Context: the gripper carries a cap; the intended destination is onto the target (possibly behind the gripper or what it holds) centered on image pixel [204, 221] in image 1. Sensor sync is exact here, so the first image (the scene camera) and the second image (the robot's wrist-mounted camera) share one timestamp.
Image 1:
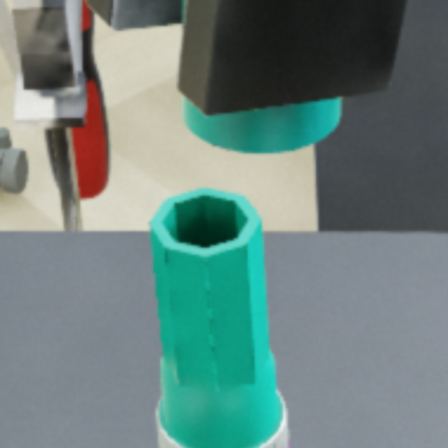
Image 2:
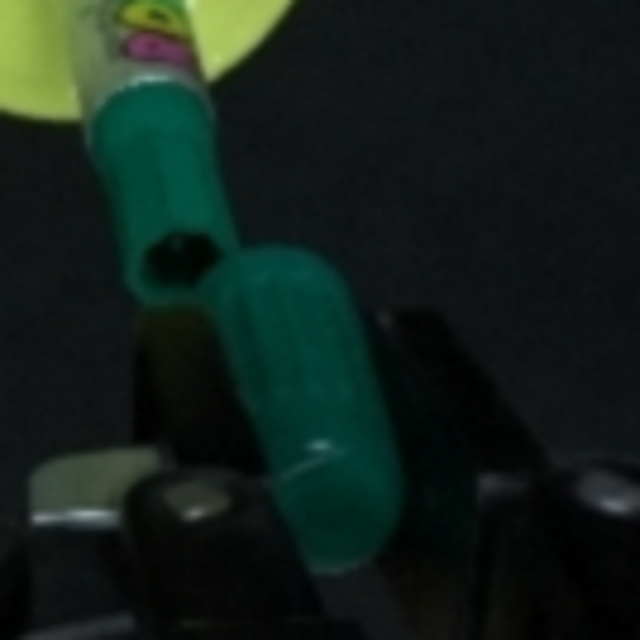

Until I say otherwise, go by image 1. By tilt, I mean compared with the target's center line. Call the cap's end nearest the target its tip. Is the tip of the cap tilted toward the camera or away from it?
toward
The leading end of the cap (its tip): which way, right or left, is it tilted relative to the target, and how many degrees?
Left, 3°
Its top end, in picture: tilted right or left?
right
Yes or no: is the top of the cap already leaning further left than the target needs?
no
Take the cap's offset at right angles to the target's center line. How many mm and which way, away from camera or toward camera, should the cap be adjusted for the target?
2.9 mm away from the camera.
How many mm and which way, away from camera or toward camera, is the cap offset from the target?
2.9 mm toward the camera.
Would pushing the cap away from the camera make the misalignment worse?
No
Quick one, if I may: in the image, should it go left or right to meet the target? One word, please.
left
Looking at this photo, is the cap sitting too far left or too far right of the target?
It's sitting too far right.
